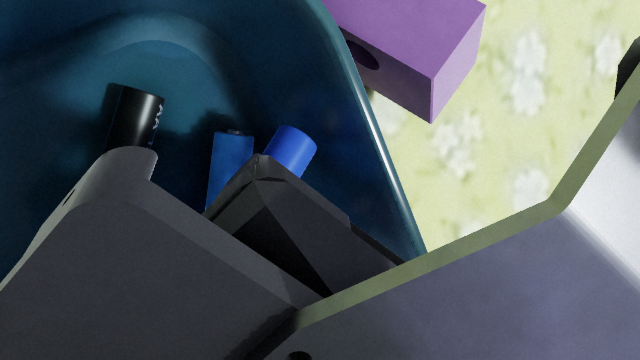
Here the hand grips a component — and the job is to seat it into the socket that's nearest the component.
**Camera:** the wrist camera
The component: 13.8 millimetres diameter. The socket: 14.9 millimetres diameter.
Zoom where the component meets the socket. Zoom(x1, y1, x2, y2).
zoom(220, 10, 400, 190)
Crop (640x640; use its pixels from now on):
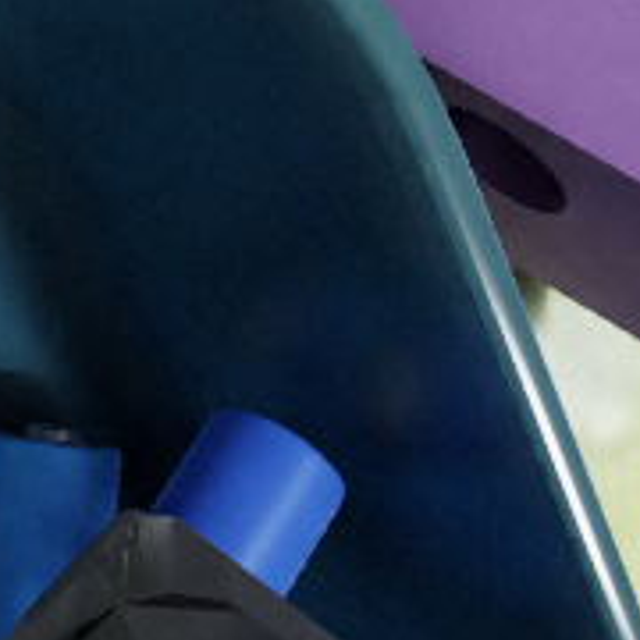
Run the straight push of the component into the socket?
No. Swing the component's back end 5° left and 11° away from the camera, pivoting on its leading end. Shift the component 2.1 mm away from the camera. Then slide it straight in.
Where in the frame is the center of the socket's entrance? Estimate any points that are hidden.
(500, 161)
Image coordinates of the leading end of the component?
(287, 440)
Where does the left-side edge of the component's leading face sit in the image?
(226, 402)
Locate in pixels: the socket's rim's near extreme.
(517, 138)
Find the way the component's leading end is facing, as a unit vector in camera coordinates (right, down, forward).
[0.48, -0.82, 0.30]
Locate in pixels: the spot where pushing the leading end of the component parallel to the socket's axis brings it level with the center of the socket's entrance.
(502, 152)
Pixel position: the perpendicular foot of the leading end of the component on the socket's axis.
(287, 445)
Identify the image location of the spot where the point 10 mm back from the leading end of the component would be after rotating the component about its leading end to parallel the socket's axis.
(220, 530)
